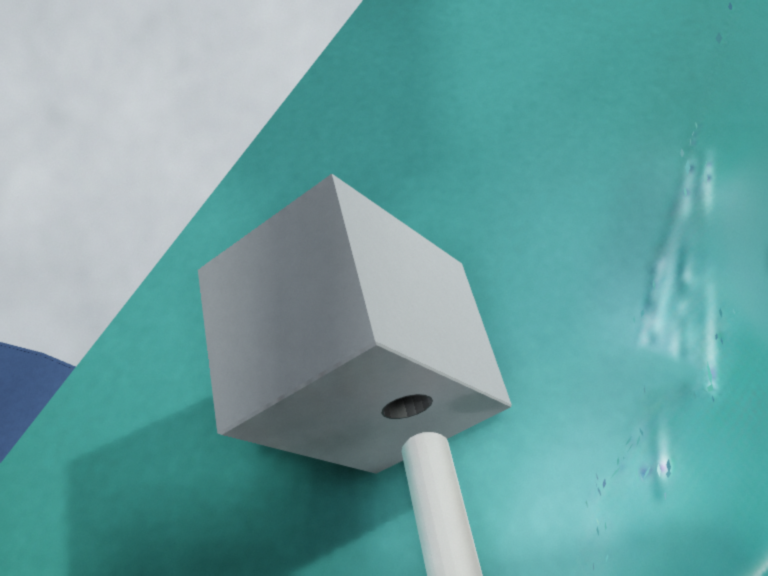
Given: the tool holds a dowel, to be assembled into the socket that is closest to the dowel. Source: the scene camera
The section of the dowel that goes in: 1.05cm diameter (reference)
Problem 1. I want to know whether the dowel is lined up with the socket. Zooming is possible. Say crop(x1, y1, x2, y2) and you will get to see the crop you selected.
crop(300, 326, 550, 576)
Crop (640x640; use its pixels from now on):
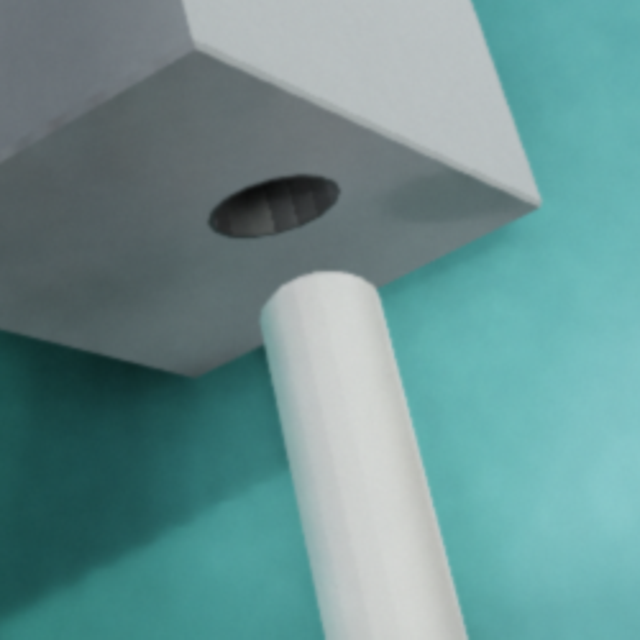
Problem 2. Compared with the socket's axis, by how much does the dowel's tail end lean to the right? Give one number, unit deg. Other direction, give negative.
-2
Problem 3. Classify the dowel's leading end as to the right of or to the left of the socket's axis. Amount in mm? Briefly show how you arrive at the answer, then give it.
Leading end at (317, 299), socket at (274, 207)
Gap along the axis ≈ 9.4 mm
Pushed straight in, it lands at (291, 204)
Its miss has a component of 16.9 px to the right
Scale that way ≈ 11.1 px/mm
Offset = 16.9 / 11.1 = 1.5 mm
=> Right, 1.5 mm
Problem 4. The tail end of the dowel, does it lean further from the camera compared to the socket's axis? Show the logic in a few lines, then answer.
If it were straight, the dowel would be seen about 69° from end-on
It's seen about 58° from end-on
Its tail end leans 69 - 58 = 11° nearer to the camera, so its leading end points further from the camera
=> No
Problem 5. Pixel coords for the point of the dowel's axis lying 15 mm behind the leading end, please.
(353, 453)
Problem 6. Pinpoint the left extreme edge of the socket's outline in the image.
(213, 224)
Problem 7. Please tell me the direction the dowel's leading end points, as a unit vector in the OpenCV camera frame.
[-0.16, -0.70, 0.69]
